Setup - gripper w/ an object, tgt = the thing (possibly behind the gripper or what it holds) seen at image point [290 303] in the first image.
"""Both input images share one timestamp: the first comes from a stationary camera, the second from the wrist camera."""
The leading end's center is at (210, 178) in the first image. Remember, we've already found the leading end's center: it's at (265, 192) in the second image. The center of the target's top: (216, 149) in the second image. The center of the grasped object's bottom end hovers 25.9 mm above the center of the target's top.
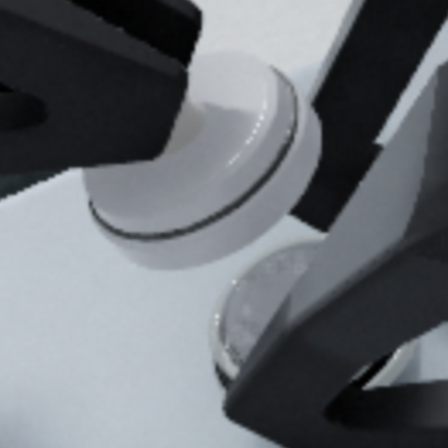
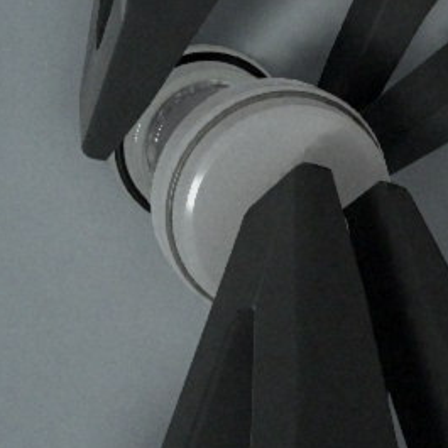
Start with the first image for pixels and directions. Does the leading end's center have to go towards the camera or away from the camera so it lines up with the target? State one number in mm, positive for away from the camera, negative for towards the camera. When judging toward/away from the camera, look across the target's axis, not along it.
-1.0
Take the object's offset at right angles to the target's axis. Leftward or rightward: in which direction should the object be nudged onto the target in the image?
Leftward
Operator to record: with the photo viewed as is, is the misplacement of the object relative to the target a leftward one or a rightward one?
Rightward
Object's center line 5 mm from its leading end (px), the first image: (192, 154)
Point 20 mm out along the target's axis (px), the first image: (223, 218)
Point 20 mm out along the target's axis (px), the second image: (261, 187)
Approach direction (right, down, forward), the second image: [-0.38, -0.24, 0.89]
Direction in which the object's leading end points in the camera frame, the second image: [-0.36, -0.22, 0.91]
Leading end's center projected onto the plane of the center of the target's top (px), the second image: (207, 142)
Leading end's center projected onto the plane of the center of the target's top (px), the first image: (297, 292)
